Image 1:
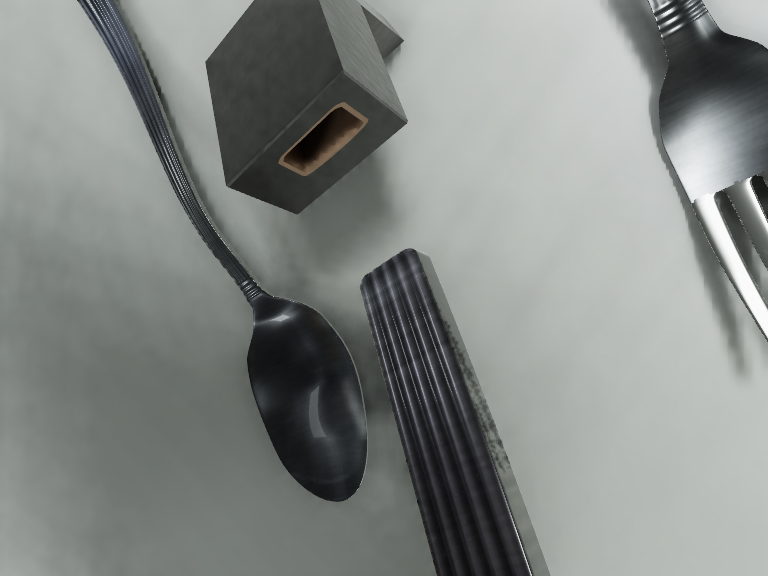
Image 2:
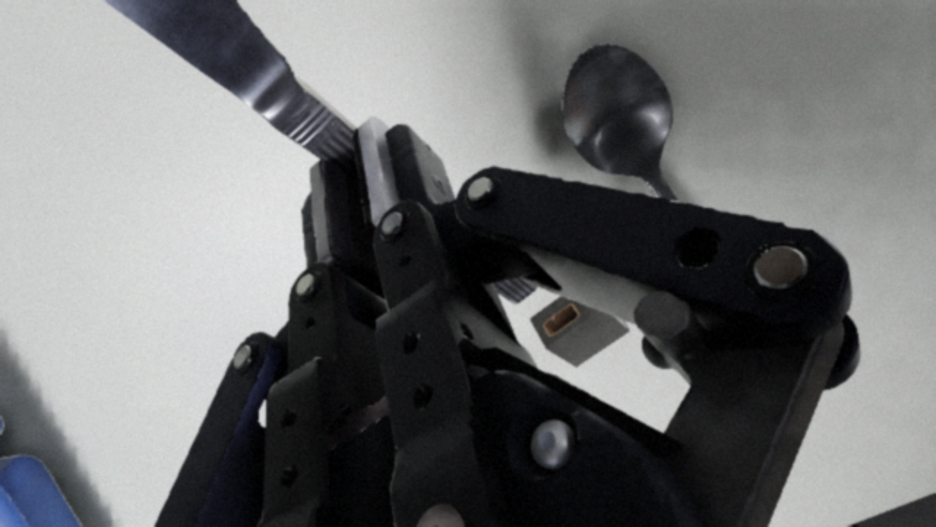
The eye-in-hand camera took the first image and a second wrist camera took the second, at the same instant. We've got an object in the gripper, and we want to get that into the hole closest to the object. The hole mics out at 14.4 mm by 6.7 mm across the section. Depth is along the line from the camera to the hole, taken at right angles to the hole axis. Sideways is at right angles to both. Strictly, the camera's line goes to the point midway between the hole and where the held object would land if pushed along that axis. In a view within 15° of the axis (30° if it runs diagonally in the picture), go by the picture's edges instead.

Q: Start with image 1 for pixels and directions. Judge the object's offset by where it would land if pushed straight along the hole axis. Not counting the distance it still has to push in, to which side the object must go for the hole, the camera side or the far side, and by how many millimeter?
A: To the camera side, 3.8 mm.
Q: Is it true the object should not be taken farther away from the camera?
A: Yes
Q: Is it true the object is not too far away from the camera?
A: No
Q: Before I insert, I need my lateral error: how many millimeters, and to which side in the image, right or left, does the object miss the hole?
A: 4.7 mm, right
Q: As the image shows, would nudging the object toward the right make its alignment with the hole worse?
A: Yes
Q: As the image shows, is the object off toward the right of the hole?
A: Yes
